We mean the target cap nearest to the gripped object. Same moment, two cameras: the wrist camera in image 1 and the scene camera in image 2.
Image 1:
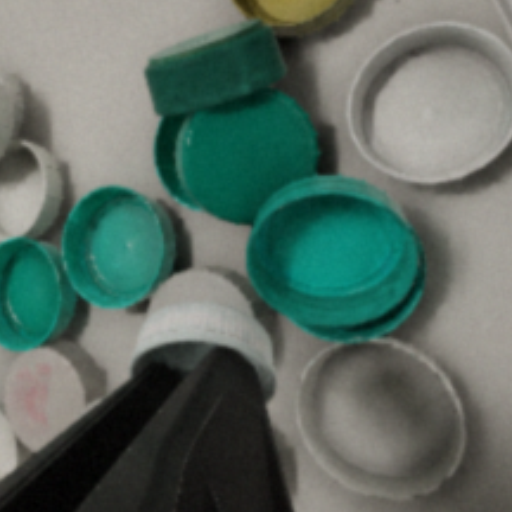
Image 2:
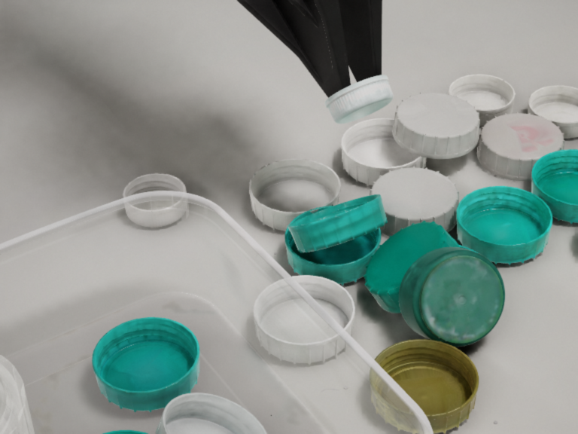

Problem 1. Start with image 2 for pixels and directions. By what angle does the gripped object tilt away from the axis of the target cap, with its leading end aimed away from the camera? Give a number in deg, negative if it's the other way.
-11

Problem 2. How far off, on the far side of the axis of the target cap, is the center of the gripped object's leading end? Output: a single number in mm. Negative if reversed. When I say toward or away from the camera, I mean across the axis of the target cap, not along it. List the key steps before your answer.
Image 2: leading end at (365, 111), target cap at (334, 210)
Image 1: leading end at (204, 338), target cap at (328, 264)
Let g be the gap along the axis, d the offset away from image 2's camera, and s the offset to the right in image 2
s ≈ 25.2 mm
In image 2 it looks 34.0 mm out along the axis: 1.0 g + 0.1 d = 34.0
In image 1 it looks 14.2 mm out along the axis: 0.59 g + 0.8 d - 0.09 s = 14.2
Solving: g = 34.5 mm, d = -4.8 mm
Final answer: -4.8

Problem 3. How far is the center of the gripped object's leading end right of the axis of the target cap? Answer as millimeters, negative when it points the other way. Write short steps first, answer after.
Leading end at (365, 111), target cap at (334, 210)
Gap along the axis ≈ 34.7 mm
Pushed straight in, it lands at (392, 191)
Its miss has a component of 61.0 px right
Scale that way ≈ 2.42 px/mm
Offset = 61.0 / 2.42 = 25.2 mm
Final answer: +25.2
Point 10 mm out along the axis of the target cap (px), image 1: (329, 290)
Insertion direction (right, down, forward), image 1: [0.23, -0.52, 0.82]
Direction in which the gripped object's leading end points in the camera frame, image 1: [0.14, -0.68, 0.72]
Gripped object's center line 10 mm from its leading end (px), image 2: (355, 89)
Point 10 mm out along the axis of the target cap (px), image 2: (326, 187)
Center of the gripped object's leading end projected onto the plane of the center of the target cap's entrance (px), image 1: (225, 241)

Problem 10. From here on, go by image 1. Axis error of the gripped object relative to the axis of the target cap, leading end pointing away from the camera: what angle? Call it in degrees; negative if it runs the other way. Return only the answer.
-11

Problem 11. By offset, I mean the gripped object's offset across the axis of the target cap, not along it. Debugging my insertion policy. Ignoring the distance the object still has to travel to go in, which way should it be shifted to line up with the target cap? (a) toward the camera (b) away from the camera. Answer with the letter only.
b
